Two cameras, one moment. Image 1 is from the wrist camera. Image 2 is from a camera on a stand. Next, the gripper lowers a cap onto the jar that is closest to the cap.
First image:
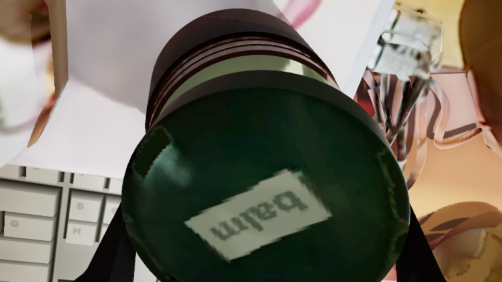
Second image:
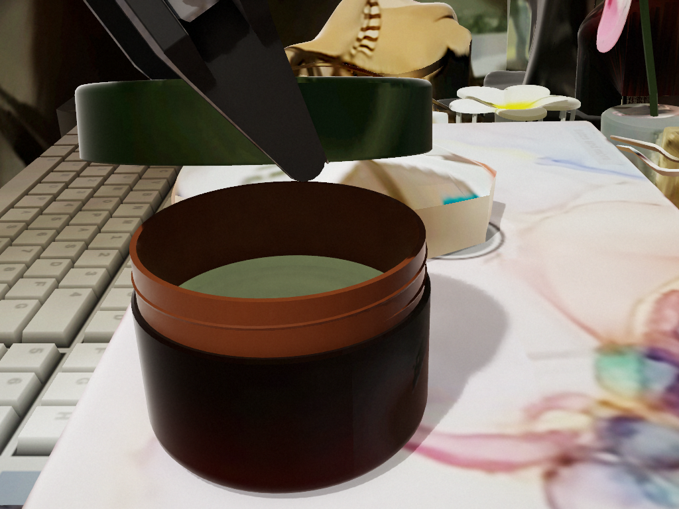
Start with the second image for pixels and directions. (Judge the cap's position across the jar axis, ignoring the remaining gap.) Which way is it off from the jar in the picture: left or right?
Left
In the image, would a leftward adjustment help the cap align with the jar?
No
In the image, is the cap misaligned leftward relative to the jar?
Yes
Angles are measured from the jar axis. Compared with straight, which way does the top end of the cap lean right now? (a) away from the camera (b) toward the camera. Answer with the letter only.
a
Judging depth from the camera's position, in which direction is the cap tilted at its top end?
Away from the camera's position
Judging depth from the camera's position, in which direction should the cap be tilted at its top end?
Toward the camera's position
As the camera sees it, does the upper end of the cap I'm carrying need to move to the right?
No
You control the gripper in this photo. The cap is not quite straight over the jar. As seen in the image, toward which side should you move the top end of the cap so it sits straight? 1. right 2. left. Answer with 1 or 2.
2
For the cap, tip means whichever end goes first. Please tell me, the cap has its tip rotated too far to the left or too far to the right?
Too far to the left.
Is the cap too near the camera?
Yes
